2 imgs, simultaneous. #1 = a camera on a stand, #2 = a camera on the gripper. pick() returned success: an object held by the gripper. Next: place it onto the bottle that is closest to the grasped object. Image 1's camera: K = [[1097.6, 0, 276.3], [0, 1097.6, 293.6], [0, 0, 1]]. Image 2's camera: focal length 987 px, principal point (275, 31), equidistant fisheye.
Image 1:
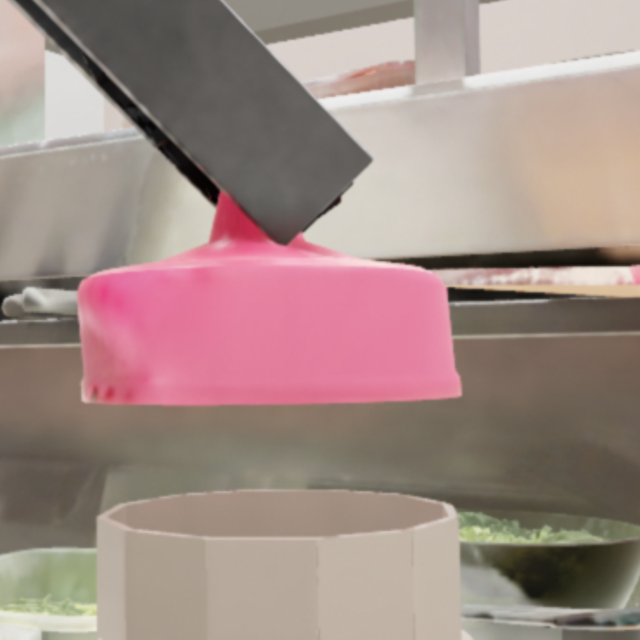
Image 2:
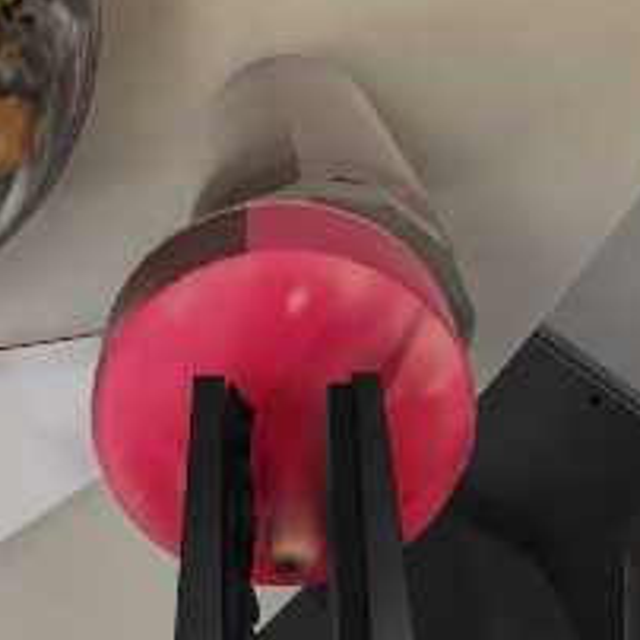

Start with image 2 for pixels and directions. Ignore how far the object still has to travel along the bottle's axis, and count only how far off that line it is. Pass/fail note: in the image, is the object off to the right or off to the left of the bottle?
Off to the left
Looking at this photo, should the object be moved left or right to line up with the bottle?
It should be moved right.
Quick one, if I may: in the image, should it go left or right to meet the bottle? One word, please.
right
